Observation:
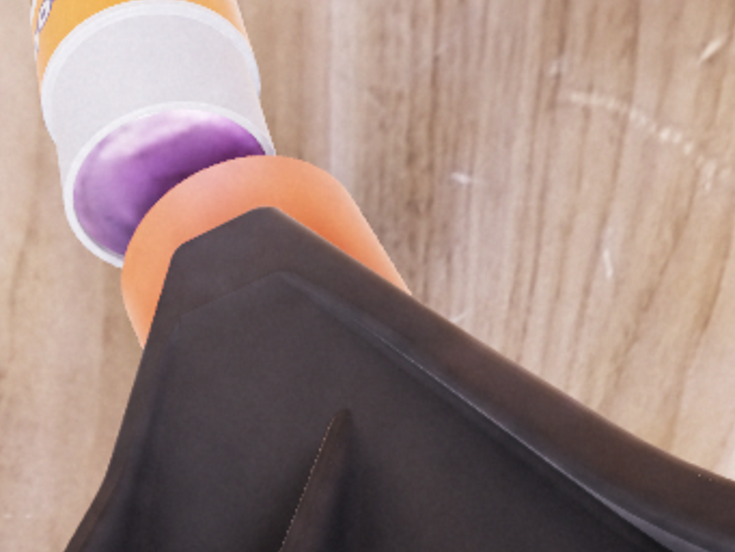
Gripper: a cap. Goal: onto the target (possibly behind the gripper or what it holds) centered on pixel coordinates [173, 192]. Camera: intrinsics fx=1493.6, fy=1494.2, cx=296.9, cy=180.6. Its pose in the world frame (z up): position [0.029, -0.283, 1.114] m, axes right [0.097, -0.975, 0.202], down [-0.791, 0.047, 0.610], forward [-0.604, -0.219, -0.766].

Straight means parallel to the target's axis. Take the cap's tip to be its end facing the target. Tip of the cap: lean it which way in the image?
Right

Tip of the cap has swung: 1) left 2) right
1

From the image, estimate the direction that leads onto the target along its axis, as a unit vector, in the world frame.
[0.00, 0.00, -1.00]

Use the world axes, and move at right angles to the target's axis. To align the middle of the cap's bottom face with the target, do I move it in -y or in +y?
+y

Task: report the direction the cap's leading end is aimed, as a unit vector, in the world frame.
[-0.11, 0.10, -0.99]

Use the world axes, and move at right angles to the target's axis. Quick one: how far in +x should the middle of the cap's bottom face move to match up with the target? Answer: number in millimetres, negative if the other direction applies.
+0.8

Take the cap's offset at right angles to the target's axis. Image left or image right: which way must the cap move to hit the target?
Image left

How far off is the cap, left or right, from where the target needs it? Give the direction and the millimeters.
5.7 mm right

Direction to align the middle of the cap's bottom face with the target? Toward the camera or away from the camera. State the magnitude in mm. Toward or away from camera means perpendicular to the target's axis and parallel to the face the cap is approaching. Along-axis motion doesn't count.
Toward, 2.2 mm

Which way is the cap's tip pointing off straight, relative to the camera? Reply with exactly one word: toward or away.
away

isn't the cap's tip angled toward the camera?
no

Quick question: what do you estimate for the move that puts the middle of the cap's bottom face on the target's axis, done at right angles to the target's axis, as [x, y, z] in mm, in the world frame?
[0.8, 6.0, 0.0]

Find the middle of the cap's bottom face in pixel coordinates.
(244, 263)

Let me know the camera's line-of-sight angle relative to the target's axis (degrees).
39.2°

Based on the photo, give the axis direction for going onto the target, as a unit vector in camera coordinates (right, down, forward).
[-0.20, -0.61, 0.77]

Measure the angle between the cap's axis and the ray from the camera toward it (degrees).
38.6°

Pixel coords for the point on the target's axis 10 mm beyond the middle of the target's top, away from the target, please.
(186, 250)

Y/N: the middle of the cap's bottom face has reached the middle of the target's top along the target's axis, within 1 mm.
No

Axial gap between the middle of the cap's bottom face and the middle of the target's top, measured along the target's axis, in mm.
11.9 mm

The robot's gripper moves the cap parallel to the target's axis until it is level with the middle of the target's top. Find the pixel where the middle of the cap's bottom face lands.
(226, 195)

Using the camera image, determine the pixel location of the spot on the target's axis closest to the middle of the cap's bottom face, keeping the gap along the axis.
(189, 261)

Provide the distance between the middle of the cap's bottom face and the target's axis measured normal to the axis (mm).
6.1 mm
